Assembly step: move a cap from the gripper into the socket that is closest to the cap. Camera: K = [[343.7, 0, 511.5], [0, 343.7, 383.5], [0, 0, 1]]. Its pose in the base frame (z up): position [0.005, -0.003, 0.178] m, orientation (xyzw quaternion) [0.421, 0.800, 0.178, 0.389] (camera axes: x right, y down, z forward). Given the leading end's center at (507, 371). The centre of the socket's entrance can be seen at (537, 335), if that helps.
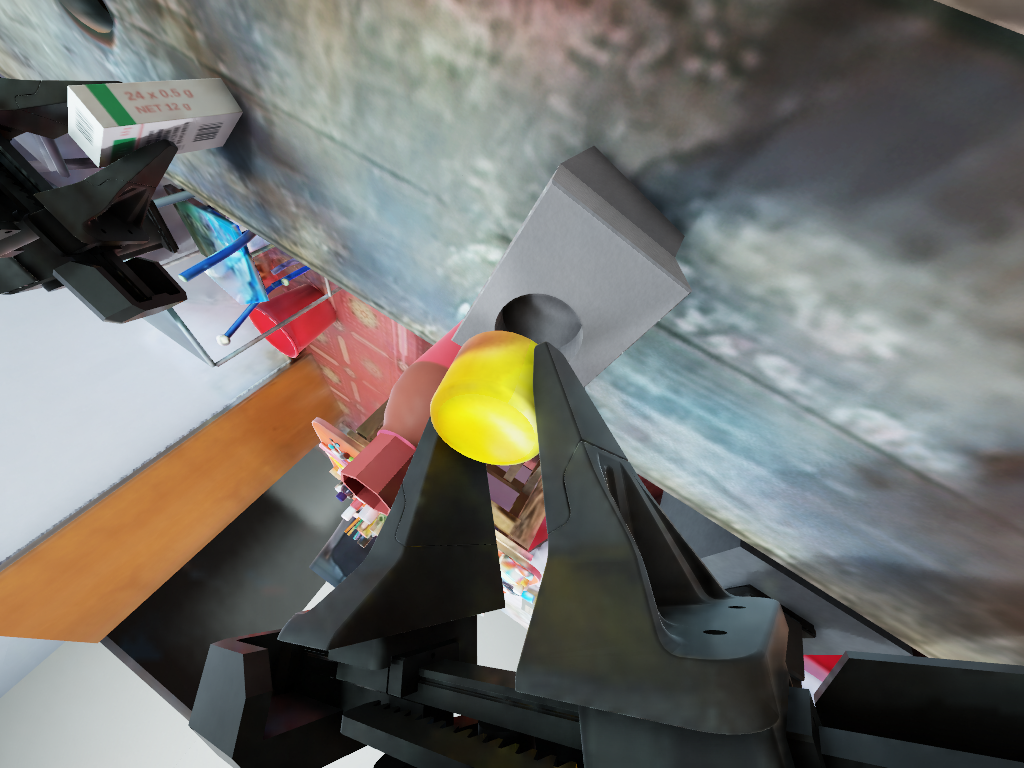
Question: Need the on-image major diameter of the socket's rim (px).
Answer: 89

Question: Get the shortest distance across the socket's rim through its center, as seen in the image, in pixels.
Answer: 76

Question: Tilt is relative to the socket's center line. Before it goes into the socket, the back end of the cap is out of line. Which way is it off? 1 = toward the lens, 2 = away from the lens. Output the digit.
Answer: 2

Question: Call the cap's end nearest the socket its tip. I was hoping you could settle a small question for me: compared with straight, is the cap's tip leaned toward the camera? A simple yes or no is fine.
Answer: Yes

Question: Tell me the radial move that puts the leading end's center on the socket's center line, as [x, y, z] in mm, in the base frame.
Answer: [-0.5, 6.8, -1.9]

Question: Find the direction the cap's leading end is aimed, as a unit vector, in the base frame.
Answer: [0.13, -0.23, -0.96]

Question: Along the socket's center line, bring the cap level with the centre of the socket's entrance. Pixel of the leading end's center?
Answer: (521, 328)

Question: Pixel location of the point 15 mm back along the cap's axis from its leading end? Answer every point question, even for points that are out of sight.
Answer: (496, 402)

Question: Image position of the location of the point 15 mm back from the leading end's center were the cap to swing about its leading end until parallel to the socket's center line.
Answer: (498, 401)

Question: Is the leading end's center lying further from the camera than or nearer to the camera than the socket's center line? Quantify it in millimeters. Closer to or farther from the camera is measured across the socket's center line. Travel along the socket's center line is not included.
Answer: 1.0 mm nearer

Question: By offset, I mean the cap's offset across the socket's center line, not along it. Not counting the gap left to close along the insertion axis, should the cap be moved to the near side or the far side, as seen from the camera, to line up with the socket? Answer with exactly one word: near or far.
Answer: far

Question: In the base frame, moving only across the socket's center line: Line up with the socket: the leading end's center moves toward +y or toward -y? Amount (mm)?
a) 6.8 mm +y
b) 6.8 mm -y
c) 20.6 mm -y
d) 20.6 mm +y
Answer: a

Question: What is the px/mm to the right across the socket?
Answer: 2.5

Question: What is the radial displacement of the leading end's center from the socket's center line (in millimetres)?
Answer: 7.1
